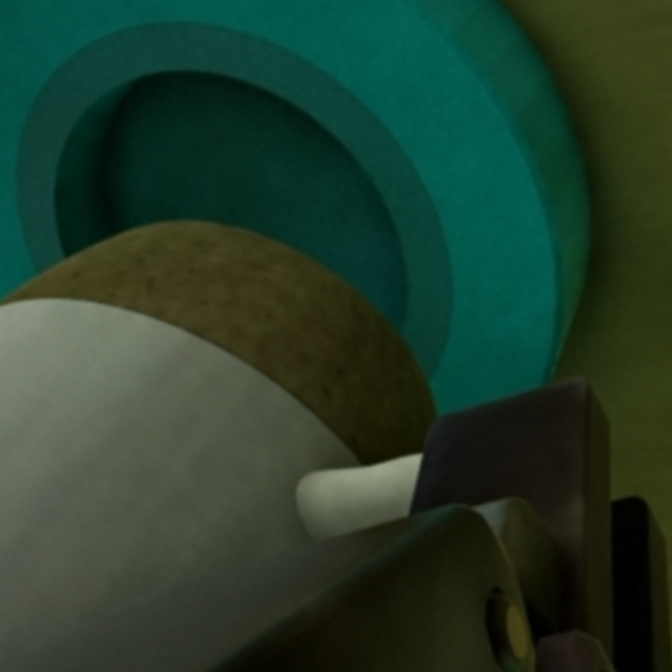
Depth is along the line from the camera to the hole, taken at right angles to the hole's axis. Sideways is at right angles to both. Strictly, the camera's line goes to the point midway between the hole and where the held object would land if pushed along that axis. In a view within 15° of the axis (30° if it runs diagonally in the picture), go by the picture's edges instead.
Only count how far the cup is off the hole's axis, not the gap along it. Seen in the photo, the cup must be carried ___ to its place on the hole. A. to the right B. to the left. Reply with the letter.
B

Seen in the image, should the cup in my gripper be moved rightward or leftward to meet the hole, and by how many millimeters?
Leftward, 22 mm

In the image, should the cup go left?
Yes

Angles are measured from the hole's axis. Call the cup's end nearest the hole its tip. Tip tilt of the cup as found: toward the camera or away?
As found, the tip is tilted 7° toward the camera.

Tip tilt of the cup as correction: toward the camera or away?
As correction, the tip should be tilted 7° away from the camera.

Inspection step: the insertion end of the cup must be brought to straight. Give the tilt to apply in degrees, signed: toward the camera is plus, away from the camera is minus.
-7°
